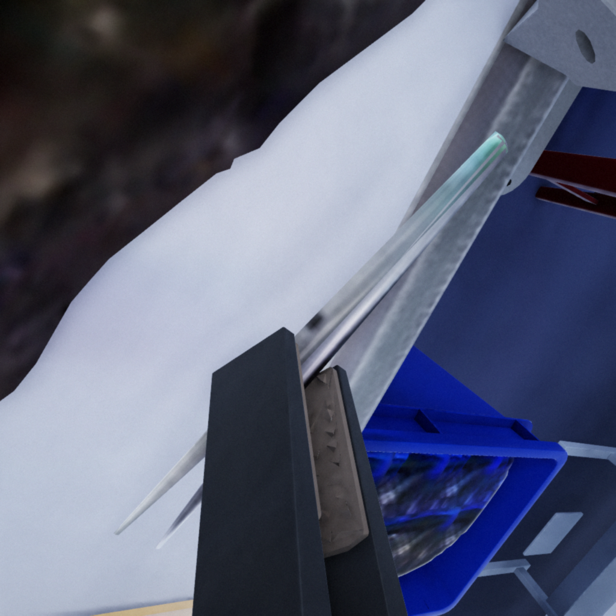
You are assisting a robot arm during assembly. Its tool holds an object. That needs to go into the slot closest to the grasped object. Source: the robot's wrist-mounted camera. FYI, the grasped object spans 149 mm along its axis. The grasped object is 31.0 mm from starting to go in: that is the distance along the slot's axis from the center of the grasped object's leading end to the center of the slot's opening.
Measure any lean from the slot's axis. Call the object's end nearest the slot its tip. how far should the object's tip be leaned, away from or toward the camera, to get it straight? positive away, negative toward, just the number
-2.0°
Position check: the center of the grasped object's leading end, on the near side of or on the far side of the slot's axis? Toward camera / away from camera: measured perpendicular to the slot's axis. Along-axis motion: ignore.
Near side
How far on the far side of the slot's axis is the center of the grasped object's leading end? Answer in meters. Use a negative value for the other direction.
-0.005
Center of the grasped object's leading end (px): [503, 139]
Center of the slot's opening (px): [585, 47]
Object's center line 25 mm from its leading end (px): [434, 215]
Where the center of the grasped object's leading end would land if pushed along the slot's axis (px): [593, 37]
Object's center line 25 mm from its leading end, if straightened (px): [435, 216]
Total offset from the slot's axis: 0.005 m
